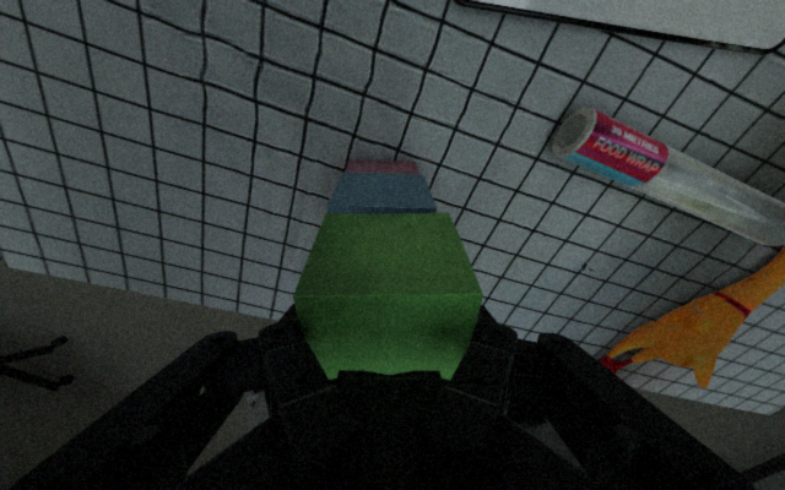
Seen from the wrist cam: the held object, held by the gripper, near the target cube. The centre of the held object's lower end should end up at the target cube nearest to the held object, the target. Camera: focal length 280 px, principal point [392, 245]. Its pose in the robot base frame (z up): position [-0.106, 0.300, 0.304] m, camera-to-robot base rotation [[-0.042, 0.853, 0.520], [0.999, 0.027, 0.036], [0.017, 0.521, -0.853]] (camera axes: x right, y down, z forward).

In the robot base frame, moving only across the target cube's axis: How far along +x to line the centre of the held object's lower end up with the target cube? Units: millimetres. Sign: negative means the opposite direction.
3.6

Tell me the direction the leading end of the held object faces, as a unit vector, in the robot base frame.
[-0.02, -0.01, -1.00]

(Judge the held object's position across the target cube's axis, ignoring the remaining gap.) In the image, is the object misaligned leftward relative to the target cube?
No

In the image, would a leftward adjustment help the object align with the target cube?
Yes

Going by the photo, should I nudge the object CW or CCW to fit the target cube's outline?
Nudge it 2° CW.

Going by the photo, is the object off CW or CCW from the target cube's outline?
It's off 2° CCW.

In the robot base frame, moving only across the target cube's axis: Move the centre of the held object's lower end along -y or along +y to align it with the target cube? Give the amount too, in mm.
-y, 4.9 mm

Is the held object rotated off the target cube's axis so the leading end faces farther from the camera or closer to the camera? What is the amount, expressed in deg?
closer, 1°

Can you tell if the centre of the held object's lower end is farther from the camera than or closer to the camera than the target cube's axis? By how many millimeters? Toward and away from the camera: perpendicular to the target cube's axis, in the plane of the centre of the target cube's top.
closer, 3.5 mm

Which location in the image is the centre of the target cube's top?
[380, 254]

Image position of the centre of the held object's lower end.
[387, 260]

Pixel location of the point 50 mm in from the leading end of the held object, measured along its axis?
[388, 318]

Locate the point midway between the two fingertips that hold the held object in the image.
[388, 309]

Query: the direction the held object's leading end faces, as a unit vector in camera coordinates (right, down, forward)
[-0.02, -0.54, 0.84]

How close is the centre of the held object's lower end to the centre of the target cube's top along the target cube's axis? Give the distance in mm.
12.3 mm

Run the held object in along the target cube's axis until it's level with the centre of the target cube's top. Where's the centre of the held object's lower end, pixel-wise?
[387, 250]

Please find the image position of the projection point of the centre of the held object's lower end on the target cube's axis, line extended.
[380, 264]
